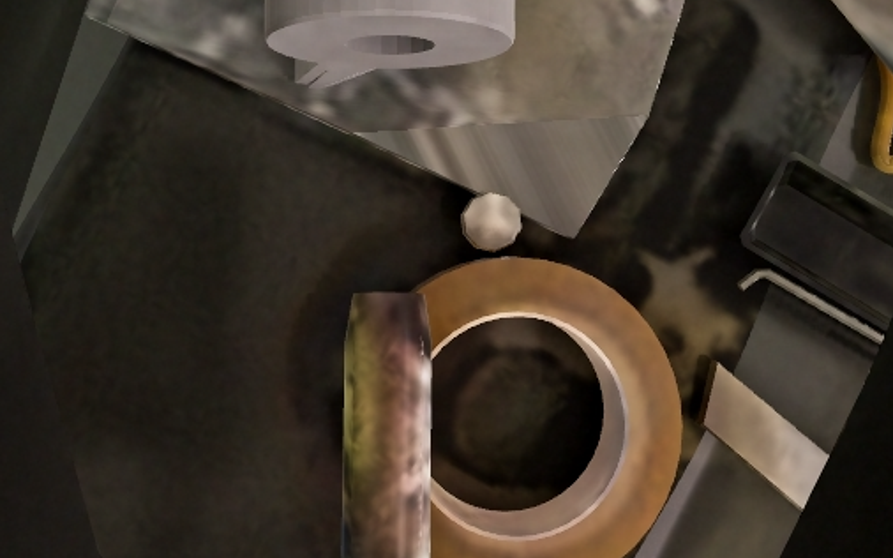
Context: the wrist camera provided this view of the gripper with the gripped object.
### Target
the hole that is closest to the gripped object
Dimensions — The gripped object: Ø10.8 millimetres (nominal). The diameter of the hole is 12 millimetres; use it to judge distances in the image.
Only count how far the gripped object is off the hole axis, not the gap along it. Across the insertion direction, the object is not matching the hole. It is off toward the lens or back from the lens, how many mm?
Toward the lens, 2.7 mm.

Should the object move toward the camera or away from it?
away

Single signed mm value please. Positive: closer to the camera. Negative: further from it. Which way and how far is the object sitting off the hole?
2.7

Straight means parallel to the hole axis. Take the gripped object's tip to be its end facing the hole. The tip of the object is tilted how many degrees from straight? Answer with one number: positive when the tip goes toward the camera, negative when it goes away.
-5°

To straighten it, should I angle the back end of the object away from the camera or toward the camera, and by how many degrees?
Away from the camera, 5 degrees
